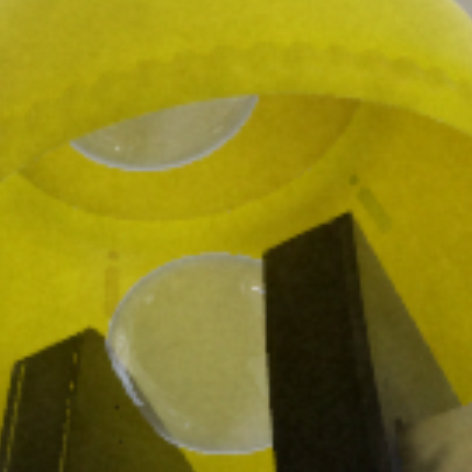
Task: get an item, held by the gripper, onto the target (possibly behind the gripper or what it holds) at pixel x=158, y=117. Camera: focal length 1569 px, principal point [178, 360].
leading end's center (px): [218, 338]
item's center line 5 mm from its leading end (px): [223, 375]
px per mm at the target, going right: 11.4
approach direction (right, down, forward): [-0.13, -0.76, 0.63]
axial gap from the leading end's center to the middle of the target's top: 19.0 mm
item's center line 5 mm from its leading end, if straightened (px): [227, 383]
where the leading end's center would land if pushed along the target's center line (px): [188, 181]

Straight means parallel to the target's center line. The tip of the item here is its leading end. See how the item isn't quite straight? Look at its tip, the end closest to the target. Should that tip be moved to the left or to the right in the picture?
Left

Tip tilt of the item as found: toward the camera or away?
As found, the tip is tilted 12.2° away from the camera.

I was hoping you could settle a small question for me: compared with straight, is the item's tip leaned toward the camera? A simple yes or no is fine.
No

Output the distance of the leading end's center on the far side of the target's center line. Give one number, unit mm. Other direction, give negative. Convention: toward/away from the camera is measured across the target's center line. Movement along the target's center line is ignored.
8.4

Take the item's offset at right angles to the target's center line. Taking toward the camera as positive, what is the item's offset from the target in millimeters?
-8.4 mm

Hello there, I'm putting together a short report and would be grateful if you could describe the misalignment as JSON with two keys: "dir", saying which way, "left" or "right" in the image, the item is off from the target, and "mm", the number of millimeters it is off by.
{"dir": "right", "mm": 1.5}

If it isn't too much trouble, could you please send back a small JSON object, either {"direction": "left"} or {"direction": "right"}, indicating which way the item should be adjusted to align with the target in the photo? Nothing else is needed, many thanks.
{"direction": "left"}
